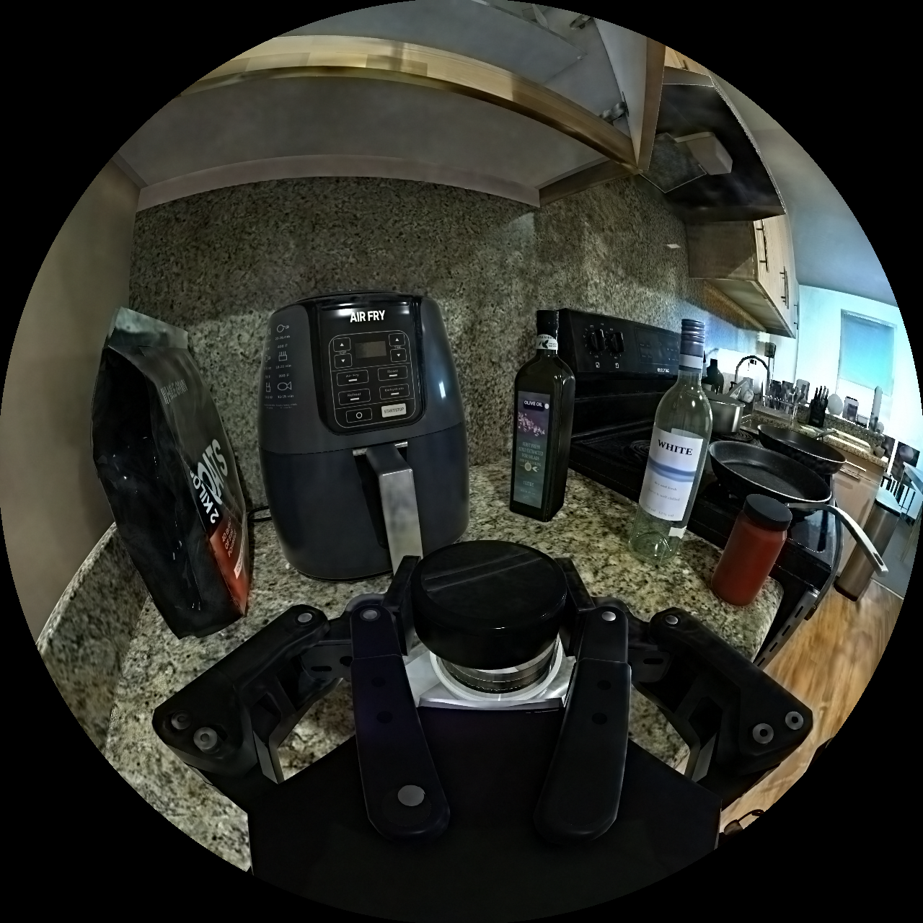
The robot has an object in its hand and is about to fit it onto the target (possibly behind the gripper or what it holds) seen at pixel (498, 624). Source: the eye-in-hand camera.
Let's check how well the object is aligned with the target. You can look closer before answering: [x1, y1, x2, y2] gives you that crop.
[390, 500, 630, 740]
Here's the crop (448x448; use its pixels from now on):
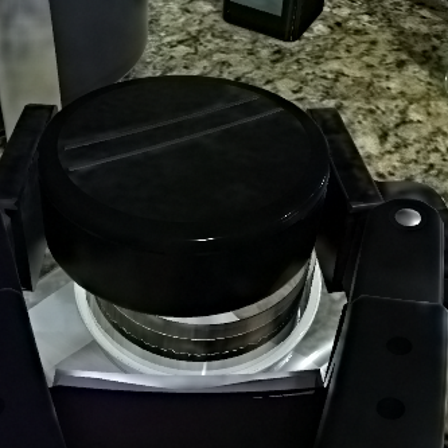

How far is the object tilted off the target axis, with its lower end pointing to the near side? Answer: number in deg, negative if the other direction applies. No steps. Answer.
8

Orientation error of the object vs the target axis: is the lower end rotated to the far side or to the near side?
Near side

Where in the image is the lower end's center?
(180, 216)

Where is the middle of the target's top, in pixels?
(202, 232)

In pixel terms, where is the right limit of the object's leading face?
(315, 219)

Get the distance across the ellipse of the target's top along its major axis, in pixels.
235 px

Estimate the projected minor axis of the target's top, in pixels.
175 px

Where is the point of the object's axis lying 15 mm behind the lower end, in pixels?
(183, 158)

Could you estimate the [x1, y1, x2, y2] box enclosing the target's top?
[84, 154, 319, 330]

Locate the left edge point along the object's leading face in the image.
(48, 205)

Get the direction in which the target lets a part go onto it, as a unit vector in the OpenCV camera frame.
[0.02, 0.93, 0.37]

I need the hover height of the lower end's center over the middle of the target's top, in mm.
5.4 mm

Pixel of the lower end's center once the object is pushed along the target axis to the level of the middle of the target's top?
(180, 233)
